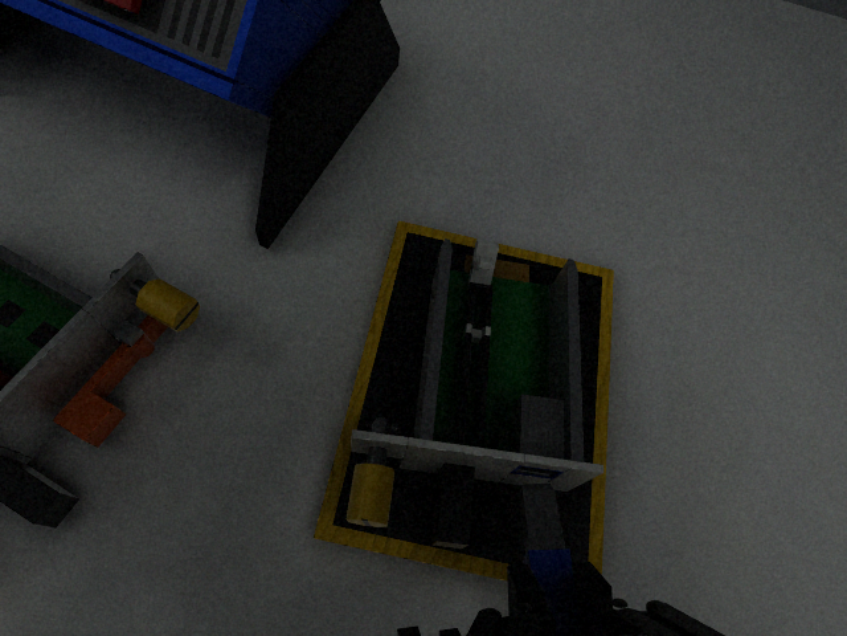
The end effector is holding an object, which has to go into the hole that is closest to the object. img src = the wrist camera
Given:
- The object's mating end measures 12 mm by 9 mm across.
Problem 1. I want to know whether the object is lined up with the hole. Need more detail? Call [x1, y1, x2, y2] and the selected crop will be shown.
[420, 426, 630, 636]
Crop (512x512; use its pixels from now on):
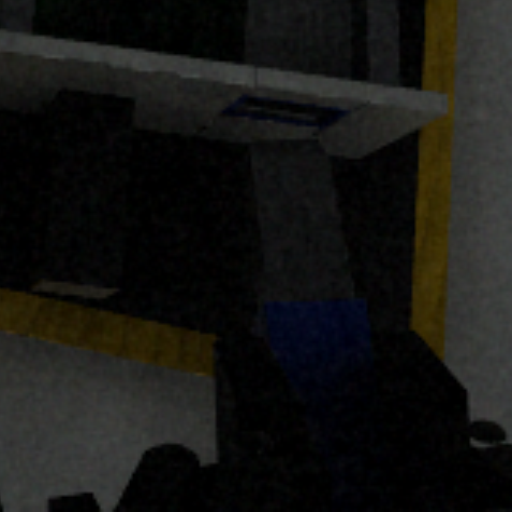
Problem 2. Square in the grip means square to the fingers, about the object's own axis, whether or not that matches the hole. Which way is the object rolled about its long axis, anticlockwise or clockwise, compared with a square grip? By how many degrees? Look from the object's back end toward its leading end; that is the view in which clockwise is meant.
0°
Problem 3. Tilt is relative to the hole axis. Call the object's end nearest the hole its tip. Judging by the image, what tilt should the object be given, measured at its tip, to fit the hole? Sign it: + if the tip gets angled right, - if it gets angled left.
9°
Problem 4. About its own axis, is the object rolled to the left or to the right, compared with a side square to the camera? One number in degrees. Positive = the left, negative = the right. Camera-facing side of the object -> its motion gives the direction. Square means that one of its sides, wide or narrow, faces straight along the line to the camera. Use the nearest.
-13
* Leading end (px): x=280, y=147
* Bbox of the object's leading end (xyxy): [240, 136, 322, 157]
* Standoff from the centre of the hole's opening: 6 mm
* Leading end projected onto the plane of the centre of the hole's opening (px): x=281, y=107
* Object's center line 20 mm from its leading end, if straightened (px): x=279, y=290
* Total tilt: 11°
